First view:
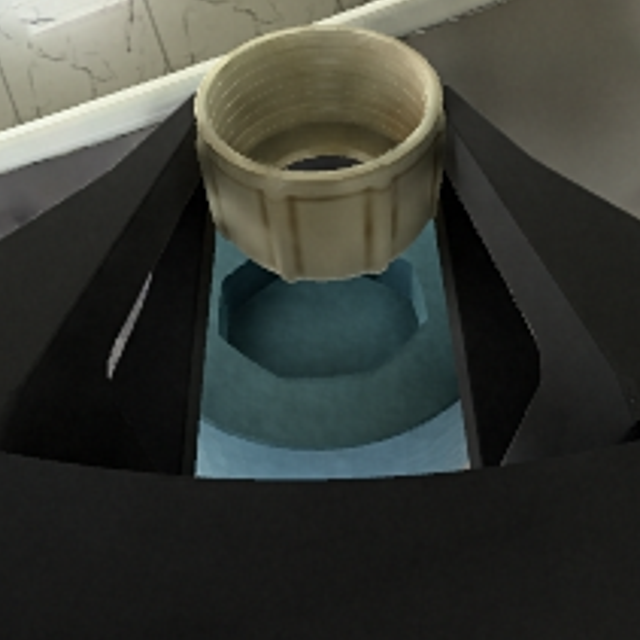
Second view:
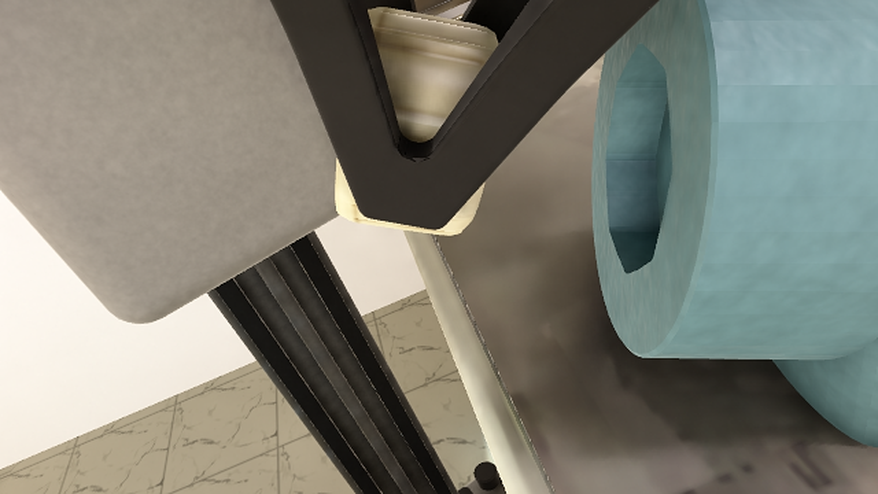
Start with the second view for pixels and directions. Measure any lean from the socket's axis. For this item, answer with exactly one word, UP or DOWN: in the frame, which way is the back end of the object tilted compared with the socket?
UP

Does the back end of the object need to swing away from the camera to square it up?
Yes

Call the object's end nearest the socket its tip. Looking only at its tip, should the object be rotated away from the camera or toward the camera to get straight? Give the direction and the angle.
Toward the camera, 5°

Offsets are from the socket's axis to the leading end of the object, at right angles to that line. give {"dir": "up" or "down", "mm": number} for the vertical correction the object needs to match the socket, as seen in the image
{"dir": "down", "mm": 4.8}
